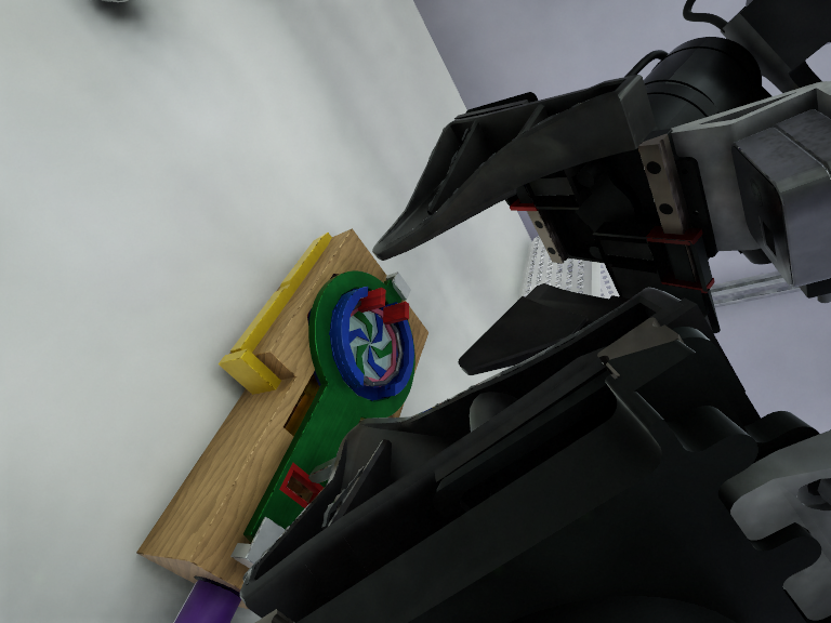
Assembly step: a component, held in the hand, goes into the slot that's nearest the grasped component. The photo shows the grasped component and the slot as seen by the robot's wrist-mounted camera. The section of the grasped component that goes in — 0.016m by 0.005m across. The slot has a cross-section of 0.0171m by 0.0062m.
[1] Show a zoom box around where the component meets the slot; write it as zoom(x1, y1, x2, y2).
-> zoom(250, 420, 360, 530)
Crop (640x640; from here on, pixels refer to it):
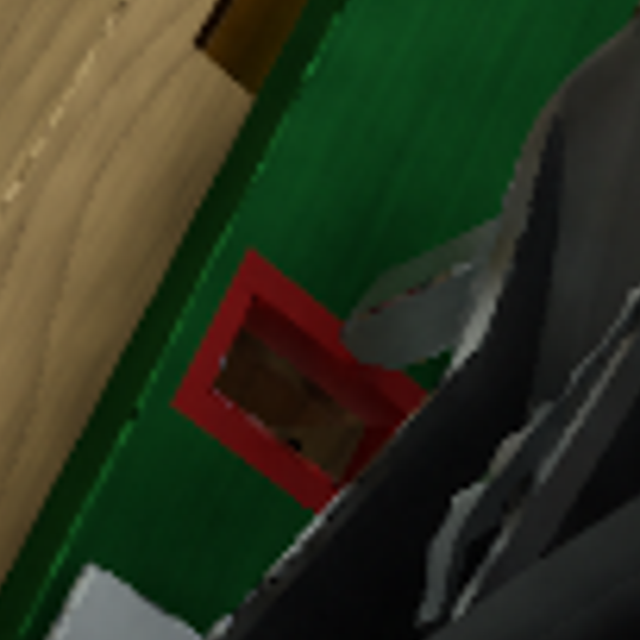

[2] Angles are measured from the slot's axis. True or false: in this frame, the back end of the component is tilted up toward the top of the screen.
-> True

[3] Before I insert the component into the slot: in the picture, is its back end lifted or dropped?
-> Lifted

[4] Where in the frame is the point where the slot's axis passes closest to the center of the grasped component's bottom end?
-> [376, 405]

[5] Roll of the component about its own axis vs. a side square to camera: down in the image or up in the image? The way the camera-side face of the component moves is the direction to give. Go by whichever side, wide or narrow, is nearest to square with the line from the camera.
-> down

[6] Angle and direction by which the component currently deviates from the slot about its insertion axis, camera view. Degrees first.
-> 16° clockwise

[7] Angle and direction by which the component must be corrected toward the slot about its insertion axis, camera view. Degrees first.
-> 16° counterclockwise

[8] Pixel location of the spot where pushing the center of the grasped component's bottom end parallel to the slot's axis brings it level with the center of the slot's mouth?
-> [341, 392]

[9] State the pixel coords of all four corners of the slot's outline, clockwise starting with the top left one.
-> [257, 302], [407, 422], [371, 507], [215, 387]

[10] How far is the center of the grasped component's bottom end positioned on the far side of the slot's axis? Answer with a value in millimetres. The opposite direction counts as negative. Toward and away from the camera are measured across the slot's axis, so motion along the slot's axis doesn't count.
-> 2.4

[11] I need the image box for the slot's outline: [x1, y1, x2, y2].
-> [215, 302, 407, 507]

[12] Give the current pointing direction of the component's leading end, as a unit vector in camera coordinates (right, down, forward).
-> [-0.75, 0.48, 0.46]

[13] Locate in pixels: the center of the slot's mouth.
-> [315, 405]

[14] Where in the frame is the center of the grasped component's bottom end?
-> [402, 391]
